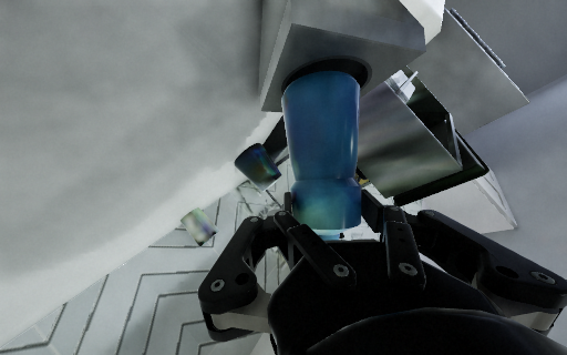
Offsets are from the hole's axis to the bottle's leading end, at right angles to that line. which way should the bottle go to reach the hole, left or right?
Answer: right

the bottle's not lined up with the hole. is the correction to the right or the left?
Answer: to the right

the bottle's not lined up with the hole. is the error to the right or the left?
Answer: to the left

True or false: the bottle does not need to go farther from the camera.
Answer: True
